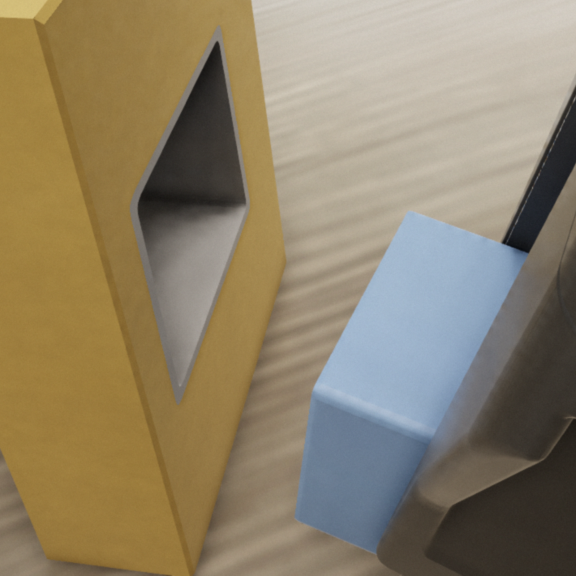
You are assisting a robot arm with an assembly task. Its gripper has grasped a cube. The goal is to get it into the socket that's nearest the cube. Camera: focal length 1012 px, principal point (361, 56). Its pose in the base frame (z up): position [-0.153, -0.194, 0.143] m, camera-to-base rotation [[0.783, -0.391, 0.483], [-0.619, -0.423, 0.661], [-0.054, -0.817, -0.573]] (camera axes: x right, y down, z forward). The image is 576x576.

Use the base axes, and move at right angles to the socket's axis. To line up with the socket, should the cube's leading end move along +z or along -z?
+z

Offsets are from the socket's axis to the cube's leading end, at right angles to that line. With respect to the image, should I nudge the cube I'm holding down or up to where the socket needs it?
up

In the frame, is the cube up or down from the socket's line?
It's down from the line in the frame.

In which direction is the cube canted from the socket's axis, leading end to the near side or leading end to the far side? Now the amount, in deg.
1.7° to the far side
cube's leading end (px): (352, 359)
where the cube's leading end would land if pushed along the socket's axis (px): (168, 342)

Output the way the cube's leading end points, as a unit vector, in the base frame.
[-0.48, 0.86, 0.17]

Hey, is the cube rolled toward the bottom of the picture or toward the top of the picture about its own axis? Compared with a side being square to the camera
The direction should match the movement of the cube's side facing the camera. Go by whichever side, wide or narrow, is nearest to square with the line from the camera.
up

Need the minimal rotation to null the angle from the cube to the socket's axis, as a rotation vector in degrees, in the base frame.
[-7, -7, 14]
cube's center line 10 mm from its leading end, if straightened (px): (433, 367)

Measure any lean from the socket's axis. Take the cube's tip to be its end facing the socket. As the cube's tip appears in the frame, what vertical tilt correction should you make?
Tip tilted down

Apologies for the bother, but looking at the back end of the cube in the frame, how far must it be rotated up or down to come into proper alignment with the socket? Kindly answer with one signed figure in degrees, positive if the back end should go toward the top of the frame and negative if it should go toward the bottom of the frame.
+16.8°

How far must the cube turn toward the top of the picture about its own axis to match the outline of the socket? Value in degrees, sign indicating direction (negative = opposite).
1.5
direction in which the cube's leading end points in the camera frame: [-0.92, -0.32, 0.24]
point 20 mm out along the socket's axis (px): (342, 216)

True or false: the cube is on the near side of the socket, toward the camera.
True

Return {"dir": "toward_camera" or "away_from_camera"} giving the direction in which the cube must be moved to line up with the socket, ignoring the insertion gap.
{"dir": "away_from_camera"}
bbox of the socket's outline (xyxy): [135, 34, 246, 391]
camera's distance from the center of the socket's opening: 14.3 cm
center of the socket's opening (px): (200, 205)
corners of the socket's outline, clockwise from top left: (219, 34), (246, 206), (180, 391), (135, 206)

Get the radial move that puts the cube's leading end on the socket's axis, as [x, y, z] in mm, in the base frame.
[13.2, 12.2, 6.8]
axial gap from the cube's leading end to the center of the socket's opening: 23.9 mm
